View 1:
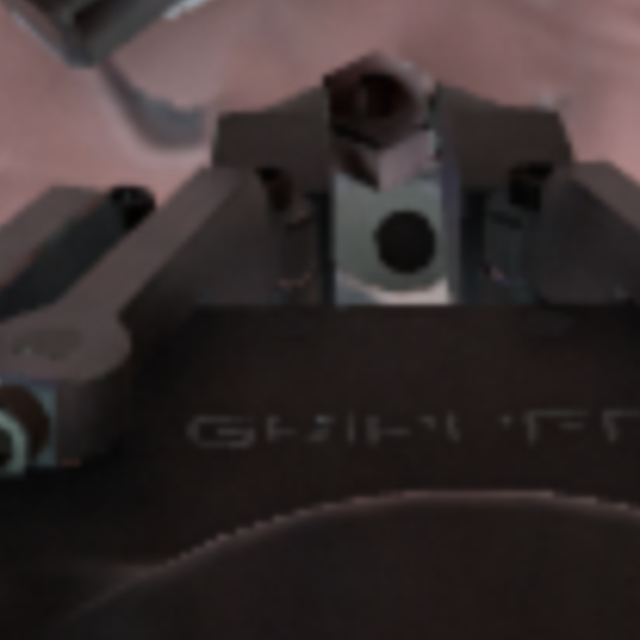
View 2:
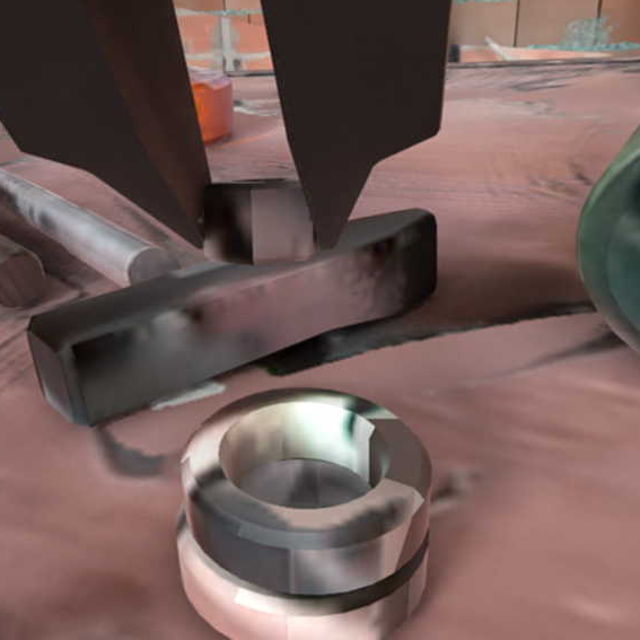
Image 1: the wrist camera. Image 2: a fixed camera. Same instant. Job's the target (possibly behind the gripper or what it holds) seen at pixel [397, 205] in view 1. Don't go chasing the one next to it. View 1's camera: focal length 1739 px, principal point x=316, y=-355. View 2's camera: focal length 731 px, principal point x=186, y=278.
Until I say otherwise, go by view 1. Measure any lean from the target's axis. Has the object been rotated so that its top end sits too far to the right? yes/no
no

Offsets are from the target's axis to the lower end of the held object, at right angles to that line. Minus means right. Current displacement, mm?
3.6 mm

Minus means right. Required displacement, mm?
-3.6 mm

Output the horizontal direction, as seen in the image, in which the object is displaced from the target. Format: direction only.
left

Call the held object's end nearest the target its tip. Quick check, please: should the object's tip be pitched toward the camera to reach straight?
No

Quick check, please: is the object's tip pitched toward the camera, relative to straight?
Yes

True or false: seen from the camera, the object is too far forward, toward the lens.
True
